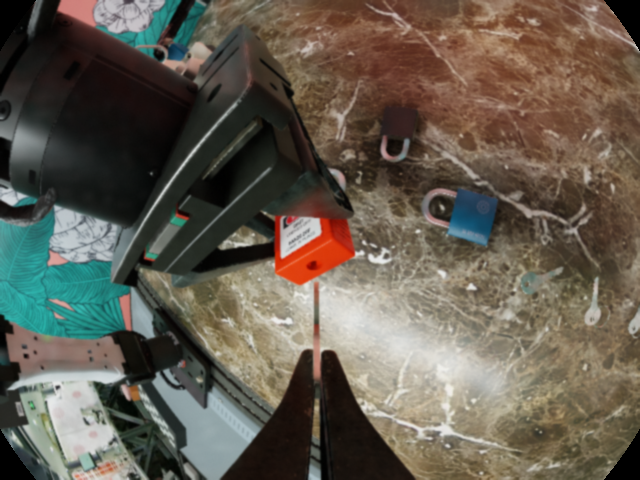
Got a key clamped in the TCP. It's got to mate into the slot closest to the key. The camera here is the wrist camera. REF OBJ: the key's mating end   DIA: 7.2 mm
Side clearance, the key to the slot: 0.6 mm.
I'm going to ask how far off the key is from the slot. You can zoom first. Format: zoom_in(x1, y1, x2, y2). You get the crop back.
zoom_in(240, 260, 340, 360)
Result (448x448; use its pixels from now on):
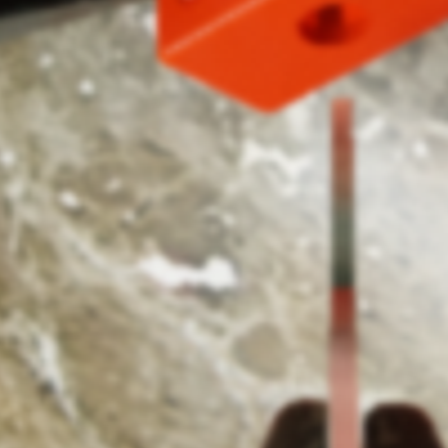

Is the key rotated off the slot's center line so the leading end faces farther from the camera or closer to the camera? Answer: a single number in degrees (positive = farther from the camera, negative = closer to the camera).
+18

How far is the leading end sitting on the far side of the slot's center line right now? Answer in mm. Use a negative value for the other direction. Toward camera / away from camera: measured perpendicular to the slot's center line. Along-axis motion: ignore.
+0.4

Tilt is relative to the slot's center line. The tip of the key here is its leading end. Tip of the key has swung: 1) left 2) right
2

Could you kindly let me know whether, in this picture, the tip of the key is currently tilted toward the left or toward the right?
The tip is tilted toward the right.

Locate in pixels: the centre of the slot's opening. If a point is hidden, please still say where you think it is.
(334, 25)

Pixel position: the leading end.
(342, 105)

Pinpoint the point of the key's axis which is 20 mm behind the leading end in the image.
(343, 247)

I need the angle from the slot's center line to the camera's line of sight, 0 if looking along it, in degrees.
56

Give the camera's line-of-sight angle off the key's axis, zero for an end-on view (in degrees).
43

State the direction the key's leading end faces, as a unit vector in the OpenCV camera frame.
[-0.02, -0.54, 0.84]

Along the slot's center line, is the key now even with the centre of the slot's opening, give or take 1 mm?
No

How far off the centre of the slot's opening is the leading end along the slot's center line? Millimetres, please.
10.3 mm

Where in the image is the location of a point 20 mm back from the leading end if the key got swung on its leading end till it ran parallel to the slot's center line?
(364, 277)

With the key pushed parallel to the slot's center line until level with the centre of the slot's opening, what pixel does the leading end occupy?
(332, 27)

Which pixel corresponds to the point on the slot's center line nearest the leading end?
(343, 103)

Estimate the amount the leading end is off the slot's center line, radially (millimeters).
0.4
